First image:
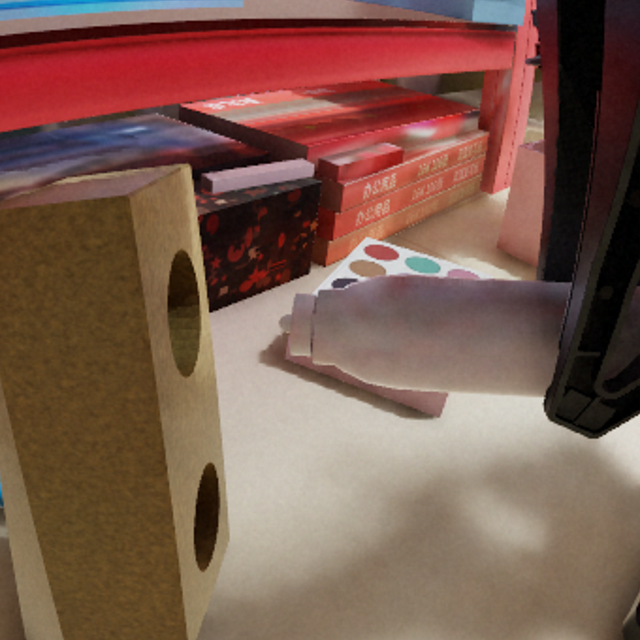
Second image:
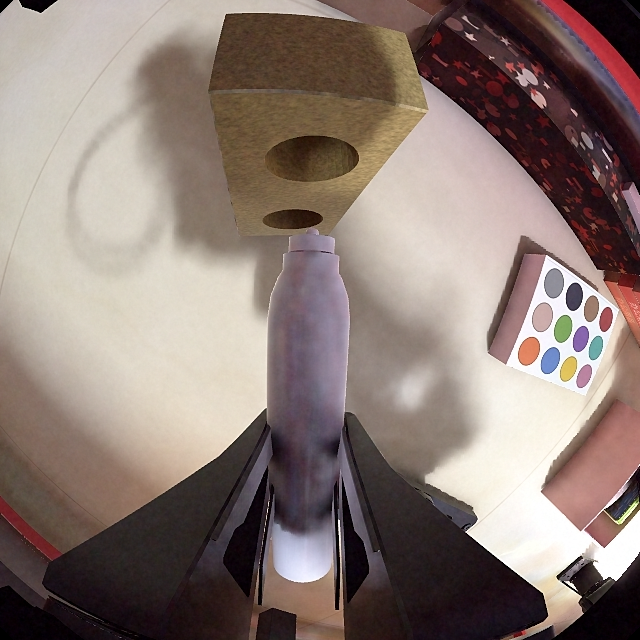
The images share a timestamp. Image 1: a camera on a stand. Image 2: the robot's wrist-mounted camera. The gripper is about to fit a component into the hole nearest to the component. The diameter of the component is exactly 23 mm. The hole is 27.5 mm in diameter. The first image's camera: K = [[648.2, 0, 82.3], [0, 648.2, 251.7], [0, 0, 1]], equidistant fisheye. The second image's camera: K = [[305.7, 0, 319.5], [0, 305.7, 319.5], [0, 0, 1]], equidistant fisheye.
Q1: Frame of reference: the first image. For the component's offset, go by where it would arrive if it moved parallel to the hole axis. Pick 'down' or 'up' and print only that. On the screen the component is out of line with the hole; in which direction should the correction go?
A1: up
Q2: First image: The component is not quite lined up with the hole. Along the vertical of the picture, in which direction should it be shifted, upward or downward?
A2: Upward
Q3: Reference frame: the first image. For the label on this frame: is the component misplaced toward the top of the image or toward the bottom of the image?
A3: Bottom
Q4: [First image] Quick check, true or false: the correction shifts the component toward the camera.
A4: True
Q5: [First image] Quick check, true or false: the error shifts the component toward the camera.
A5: False
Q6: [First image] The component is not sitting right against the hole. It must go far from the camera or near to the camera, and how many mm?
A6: Near to the camera, by 1 mm.
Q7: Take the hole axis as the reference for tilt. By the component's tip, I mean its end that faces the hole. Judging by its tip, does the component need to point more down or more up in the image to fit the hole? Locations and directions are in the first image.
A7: down
